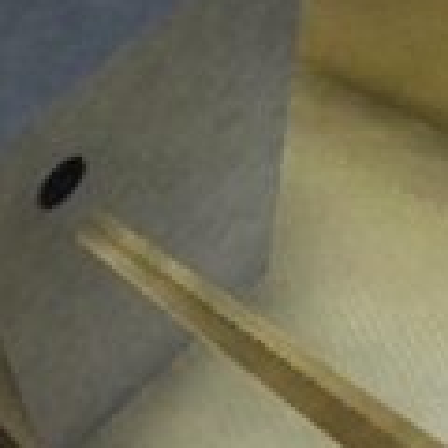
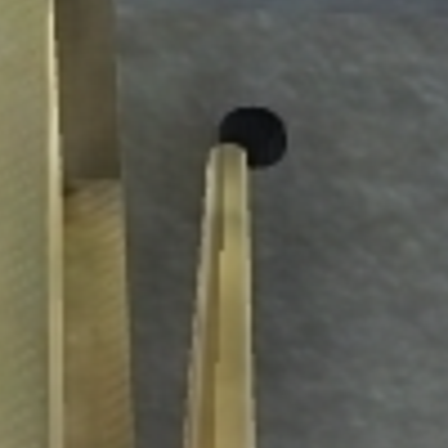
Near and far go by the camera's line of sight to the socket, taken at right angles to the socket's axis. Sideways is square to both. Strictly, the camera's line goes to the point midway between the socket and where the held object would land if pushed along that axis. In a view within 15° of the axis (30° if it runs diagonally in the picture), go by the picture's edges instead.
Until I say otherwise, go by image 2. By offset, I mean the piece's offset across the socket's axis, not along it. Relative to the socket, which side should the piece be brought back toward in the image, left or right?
Right
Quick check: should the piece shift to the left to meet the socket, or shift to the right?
It should shift to the right.
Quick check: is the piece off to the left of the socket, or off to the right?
It's off to the left.
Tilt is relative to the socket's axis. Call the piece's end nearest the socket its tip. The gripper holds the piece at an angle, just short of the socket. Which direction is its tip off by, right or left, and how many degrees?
Left, 3.8 degrees
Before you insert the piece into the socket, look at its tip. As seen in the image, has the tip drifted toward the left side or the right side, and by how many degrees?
The left side, 3.8 degrees
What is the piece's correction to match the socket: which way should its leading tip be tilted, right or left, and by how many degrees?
Right, 3.8 degrees
